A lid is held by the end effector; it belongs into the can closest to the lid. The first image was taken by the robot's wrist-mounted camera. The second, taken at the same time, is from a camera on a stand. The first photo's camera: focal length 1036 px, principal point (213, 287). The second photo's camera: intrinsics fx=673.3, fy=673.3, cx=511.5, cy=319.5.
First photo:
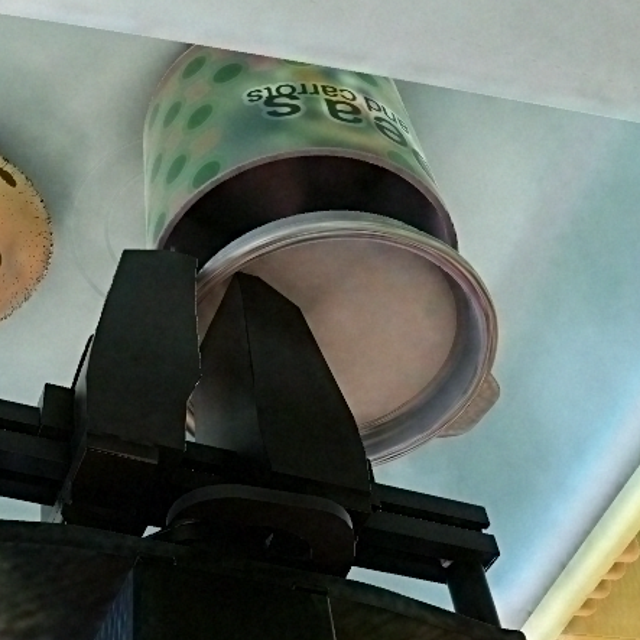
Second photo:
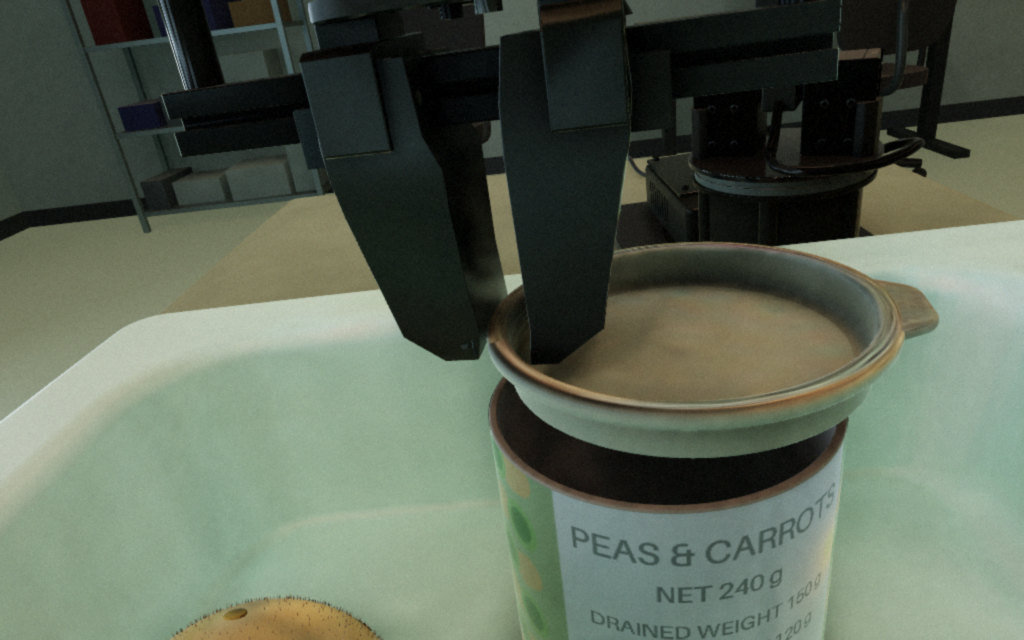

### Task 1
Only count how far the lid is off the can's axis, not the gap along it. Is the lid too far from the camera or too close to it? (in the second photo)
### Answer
Too close to the camera, by 3.5 mm.
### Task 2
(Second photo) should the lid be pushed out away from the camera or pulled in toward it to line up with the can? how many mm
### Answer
pushed out away from the camera, 3.5 mm
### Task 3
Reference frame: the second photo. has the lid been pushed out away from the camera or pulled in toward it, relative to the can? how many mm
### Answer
pulled in toward the camera, 3.5 mm
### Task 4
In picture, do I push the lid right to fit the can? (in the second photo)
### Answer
No
